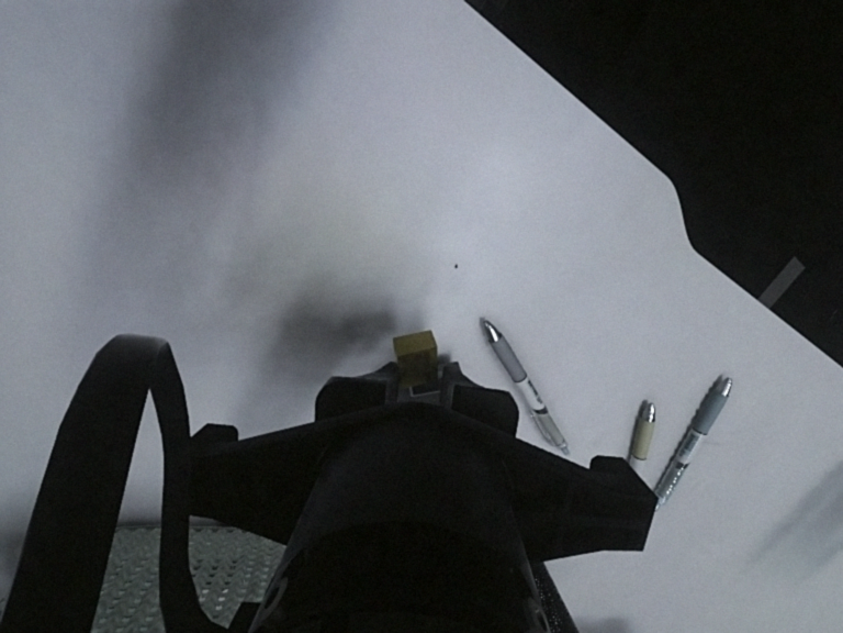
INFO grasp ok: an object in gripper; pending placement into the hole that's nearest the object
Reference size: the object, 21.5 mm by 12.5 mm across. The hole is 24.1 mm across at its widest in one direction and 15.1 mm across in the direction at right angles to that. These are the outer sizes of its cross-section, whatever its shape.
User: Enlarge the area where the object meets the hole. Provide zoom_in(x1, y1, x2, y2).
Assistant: zoom_in(350, 310, 510, 470)
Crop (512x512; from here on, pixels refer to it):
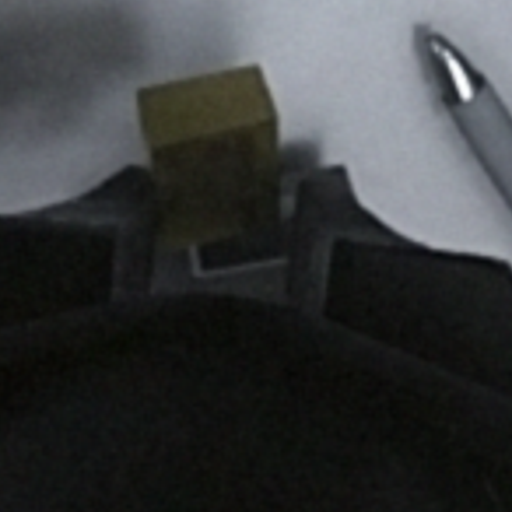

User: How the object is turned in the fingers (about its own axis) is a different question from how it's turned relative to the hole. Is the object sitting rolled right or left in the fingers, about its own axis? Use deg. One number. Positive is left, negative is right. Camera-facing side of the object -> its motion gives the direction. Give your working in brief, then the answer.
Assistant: Across its leading end, its midline runs from [157, 226] to [271, 198]
Square in the fingers, that would run from [156, 210] to [273, 214]
So it's rolled about 18° right
Answer: -18

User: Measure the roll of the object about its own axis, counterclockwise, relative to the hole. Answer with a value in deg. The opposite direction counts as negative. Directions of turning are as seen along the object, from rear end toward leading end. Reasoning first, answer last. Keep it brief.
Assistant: Across its leading end, its midline runs from [157, 226] to [271, 198]
Matched to the hole, that would run from [157, 222] to [272, 202]
So it's rolled about 4° counterclockwise
Answer: 4

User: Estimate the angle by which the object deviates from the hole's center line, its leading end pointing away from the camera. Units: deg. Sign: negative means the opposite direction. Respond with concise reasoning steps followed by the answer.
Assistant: Leading end at [215, 212]
30 mm back along its center line: [207, 111]
If it were straight, that would be at [207, 89]
The difference has a component of 20.1 px closer to the camera
At about 4.08 px/mm, that's 20.1 / 4.08 = 4.9 mm
Its rear end leans asin(4.9 / 30) = 9° that way, so its leading end points farther from the camera
Answer: 9

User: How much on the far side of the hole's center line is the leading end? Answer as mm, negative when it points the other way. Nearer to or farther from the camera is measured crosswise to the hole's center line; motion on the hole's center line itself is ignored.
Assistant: -10.2
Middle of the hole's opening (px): [254, 233]
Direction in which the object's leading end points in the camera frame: [0.03, 0.68, 0.73]
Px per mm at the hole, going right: 5.0
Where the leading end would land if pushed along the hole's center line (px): [219, 275]
